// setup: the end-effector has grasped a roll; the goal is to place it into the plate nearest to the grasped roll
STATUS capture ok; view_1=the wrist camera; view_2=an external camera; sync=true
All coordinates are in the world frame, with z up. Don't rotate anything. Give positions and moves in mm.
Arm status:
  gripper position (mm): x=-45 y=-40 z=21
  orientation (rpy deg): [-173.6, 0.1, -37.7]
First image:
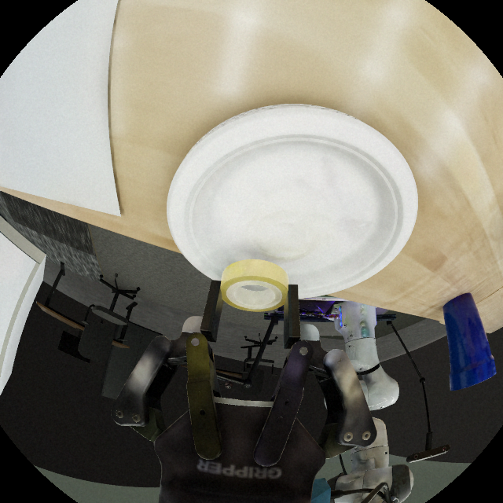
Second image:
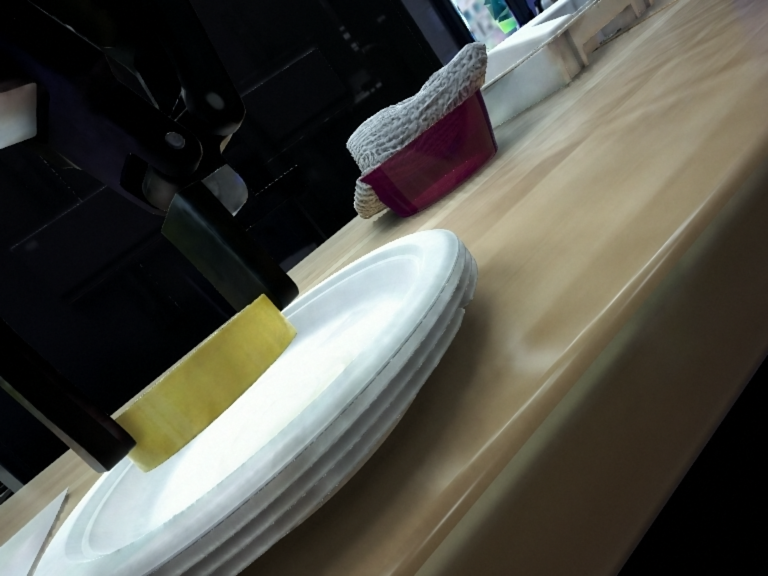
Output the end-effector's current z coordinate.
21
